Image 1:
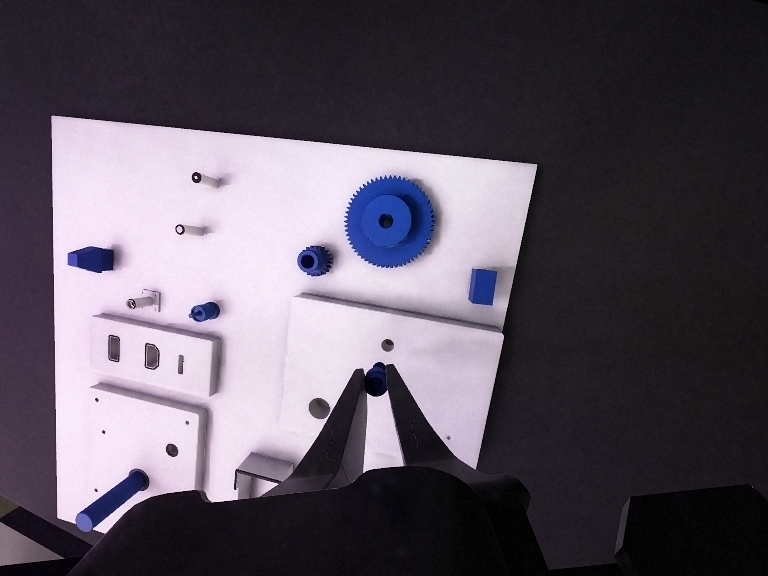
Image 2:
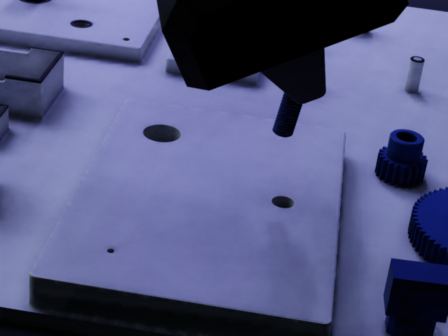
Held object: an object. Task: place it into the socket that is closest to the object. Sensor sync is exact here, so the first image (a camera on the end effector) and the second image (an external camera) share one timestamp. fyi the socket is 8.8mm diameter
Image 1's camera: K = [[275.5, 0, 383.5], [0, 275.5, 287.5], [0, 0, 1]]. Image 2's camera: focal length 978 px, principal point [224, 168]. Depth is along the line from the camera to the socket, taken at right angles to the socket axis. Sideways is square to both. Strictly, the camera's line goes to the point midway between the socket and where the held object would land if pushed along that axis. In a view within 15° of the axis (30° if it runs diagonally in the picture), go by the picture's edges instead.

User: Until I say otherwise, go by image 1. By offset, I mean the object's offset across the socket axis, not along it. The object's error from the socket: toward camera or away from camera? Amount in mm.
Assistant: Away from camera, 4 mm.
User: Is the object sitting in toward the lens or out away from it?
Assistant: out
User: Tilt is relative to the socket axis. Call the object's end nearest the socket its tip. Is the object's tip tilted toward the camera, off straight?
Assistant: No.
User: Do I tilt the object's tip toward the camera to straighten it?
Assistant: Yes.
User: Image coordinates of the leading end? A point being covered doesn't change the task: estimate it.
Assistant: [379, 368]
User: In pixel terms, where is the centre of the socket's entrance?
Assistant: [387, 345]
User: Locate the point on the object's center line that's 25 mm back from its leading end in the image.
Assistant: [376, 381]
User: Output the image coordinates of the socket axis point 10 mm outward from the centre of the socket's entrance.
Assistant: [385, 350]
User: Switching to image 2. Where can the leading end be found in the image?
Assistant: [282, 131]
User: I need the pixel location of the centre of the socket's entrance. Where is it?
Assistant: [283, 201]
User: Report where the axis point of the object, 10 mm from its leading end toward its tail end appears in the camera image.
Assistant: [289, 110]
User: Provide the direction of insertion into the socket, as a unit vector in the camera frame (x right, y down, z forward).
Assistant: [-0.09, 0.87, 0.48]
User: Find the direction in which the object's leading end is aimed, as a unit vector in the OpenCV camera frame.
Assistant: [-0.23, 0.80, 0.56]
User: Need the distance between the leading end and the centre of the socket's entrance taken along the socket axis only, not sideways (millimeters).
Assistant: 31 mm
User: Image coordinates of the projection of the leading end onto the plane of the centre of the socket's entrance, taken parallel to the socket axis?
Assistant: [273, 200]
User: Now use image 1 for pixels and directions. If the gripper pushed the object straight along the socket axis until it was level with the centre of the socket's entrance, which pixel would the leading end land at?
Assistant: [386, 350]
